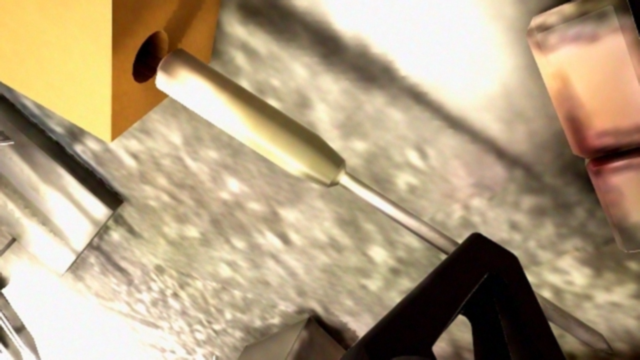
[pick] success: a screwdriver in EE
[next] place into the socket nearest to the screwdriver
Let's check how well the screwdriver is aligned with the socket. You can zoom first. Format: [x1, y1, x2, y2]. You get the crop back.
[70, 0, 300, 230]
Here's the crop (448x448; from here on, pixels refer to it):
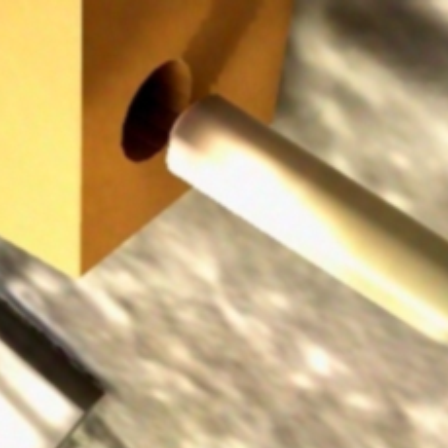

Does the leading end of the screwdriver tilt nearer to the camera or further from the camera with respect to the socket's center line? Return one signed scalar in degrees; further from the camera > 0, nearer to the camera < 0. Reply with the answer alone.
0

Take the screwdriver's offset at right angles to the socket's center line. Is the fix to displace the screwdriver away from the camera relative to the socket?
No

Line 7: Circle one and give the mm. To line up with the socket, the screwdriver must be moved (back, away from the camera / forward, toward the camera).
Forward, toward the camera, 4.1 mm

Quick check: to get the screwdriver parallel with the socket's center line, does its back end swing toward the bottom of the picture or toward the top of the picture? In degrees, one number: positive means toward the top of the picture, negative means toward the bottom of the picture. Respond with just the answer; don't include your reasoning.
4

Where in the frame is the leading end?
(185, 127)

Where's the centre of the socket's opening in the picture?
(157, 111)

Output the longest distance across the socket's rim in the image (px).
112 px

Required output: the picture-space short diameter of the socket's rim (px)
53 px

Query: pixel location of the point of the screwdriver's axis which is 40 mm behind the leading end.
(403, 266)

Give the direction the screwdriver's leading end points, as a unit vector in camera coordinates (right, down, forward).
[-0.84, -0.54, 0.07]

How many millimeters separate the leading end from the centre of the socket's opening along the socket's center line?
3.0 mm

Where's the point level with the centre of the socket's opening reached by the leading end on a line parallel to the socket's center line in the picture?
(169, 117)
